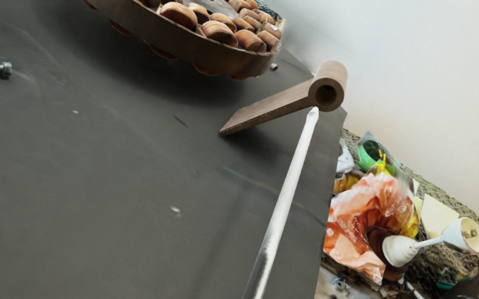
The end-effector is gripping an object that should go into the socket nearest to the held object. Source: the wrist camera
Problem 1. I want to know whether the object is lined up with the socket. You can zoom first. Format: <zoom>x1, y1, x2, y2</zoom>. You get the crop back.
<zoom>260, 50, 360, 150</zoom>
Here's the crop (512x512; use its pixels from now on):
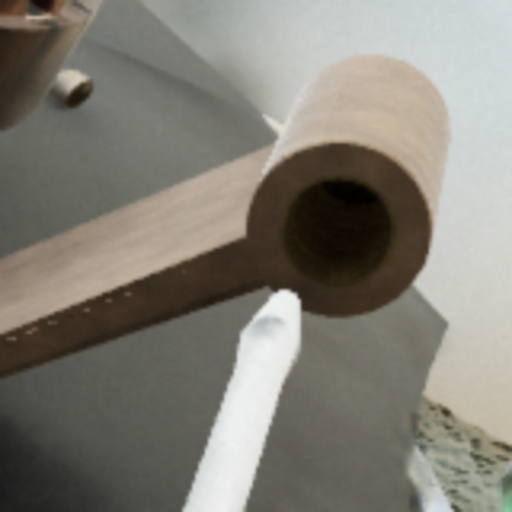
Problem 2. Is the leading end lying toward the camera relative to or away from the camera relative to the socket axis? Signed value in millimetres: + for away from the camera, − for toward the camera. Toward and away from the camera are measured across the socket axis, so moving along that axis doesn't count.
6.2
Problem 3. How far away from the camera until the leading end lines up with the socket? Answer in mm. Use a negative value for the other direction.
-6.2
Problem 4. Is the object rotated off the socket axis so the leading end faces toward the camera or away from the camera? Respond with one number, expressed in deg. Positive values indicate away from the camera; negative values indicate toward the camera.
-1
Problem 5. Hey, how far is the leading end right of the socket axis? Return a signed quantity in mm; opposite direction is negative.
-2.6
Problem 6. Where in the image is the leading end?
(284, 305)
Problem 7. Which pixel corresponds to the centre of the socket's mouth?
(337, 231)
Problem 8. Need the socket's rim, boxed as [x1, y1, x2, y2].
[283, 179, 392, 282]
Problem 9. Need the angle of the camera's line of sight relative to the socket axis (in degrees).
17
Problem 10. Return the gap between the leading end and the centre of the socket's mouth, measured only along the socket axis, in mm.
8.3
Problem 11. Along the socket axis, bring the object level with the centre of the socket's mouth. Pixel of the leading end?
(293, 279)
